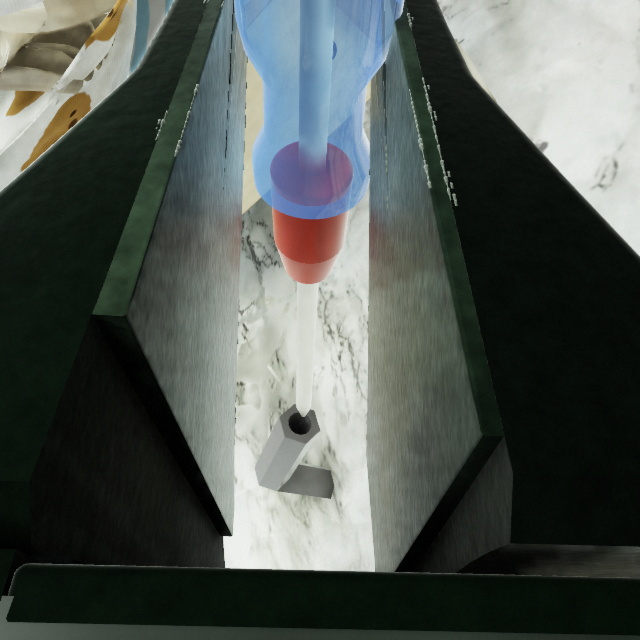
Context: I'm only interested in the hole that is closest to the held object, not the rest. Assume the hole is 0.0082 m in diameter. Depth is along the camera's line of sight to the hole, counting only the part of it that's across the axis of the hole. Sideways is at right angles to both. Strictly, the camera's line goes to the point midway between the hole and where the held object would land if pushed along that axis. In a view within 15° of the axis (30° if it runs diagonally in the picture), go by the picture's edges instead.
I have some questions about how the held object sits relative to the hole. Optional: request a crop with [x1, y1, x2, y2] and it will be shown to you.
[270, 350, 370, 450]
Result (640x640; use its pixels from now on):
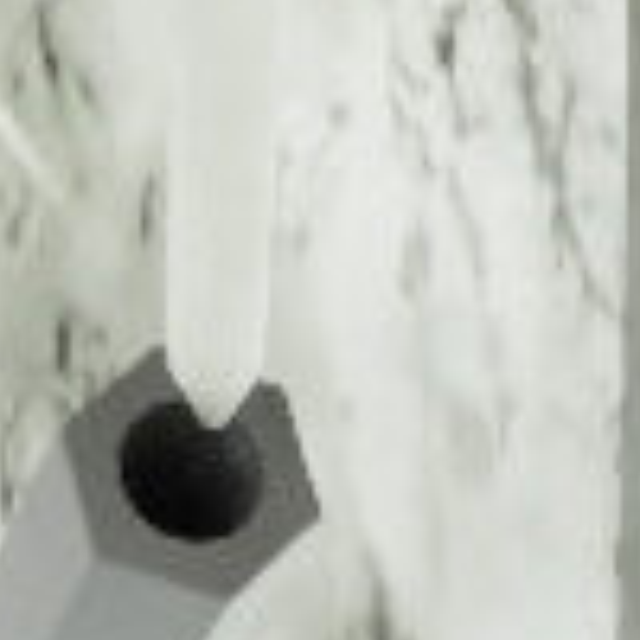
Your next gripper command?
Swing the held object's tail end 10° right and 8° away from the camera, pivoting on its leading end. Then guide it straight in.
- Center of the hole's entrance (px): x=191, y=470
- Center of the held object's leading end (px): x=213, y=416
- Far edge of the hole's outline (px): x=225, y=410
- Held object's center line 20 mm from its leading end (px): x=219, y=253
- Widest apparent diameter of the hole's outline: 152 px
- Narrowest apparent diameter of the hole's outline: 136 px
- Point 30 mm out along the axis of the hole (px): x=338, y=210
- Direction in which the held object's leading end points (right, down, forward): [-0.04, 0.52, 0.85]
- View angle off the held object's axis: 22°
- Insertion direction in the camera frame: [-0.26, 0.55, 0.80]
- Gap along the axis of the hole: 7 mm
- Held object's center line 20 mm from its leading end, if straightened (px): x=311, y=240
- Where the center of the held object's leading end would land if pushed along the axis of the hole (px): x=181, y=474
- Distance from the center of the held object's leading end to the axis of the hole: 1 mm
